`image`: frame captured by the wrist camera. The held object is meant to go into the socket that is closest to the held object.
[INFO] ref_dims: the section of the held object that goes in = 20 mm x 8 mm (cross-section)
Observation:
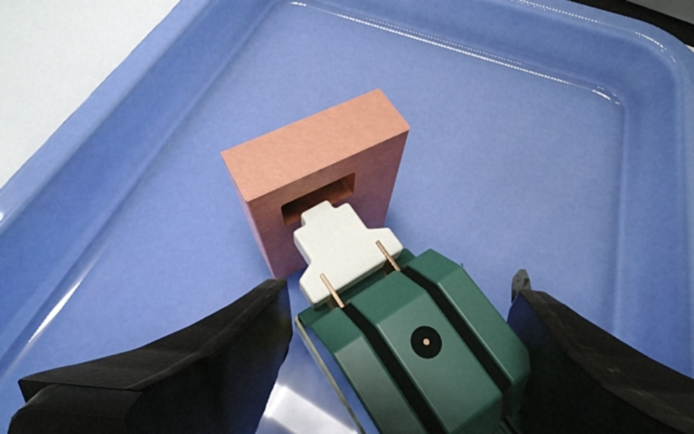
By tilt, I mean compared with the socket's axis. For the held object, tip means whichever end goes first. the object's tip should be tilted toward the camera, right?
no
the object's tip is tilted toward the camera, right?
yes
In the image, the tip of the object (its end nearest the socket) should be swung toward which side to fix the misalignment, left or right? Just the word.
right
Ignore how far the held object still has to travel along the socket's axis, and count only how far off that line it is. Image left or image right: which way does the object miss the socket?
Image left
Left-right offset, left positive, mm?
4 mm
